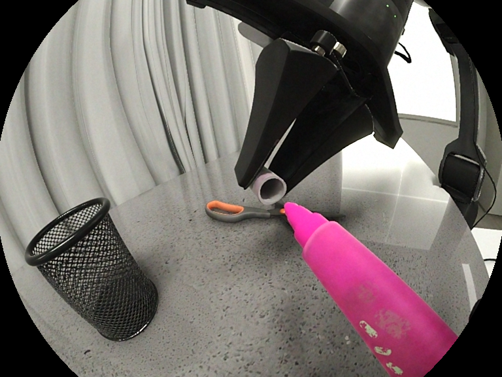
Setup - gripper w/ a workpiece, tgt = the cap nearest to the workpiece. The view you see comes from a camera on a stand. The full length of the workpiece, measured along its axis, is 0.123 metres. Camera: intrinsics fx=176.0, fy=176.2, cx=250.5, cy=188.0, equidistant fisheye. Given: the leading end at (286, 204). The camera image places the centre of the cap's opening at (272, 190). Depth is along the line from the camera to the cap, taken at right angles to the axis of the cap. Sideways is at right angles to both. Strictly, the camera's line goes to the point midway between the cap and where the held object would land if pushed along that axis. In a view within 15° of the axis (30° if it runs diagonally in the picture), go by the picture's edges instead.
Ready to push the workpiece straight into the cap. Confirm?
Yes. It's lined up and straight, so slide it straight in.
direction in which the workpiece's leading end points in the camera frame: [-0.29, -0.38, 0.88]
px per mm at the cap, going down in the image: 2.1
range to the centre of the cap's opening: 8.4 cm
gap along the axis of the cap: 1.51 cm
